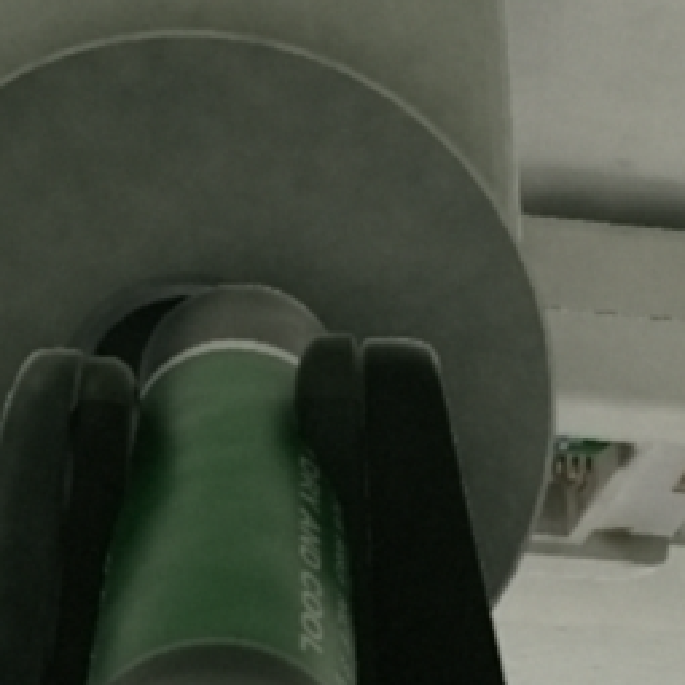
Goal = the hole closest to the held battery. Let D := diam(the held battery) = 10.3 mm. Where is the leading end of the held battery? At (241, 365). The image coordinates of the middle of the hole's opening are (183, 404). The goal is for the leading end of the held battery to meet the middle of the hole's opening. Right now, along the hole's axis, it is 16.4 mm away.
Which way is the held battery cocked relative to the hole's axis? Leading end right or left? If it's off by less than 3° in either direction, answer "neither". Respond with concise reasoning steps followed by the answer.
Leading end at (241, 365)
30 mm back along its center line: (224, 642)
If it were straight, that would be at (233, 343)
The difference has a component of 9.7 px left
At about 25.48 px/mm, that's 9.7 / 25.48 = 0.4 mm
Its tail end leans asin(0.4 / 30) = 1° that way, so its leading end points right
So: neither
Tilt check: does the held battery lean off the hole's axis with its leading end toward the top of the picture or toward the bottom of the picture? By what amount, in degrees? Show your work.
Leading end at (241, 365)
30 mm back along its center line: (224, 642)
If it were straight, that would be at (233, 343)
The difference has a component of 300.5 px toward the bottom of the picture
At about 25.47 px/mm, that's 300.5 / 25.47 = 11.8 mm
Its tail end leans asin(11.8 / 30) = 23° that way, so its leading end points toward the top of the picture
So: 23° up
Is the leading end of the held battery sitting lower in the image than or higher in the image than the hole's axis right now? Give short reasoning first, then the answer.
Leading end at (241, 365), hole at (183, 404)
Gap along the axis ≈ 16.4 mm
Pushed straight in, it lands at (243, 373)
Its miss has a component of 31.2 px toward the top of the picture
Scale that way ≈ 17.05 px/mm
Offset = 31.2 / 17.05 = 1.8 mm
So: higher
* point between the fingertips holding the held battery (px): (243, 488)
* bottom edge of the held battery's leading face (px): (241, 451)
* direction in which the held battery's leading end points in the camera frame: [0.03, -0.42, 0.91]
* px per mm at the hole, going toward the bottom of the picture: 17.0
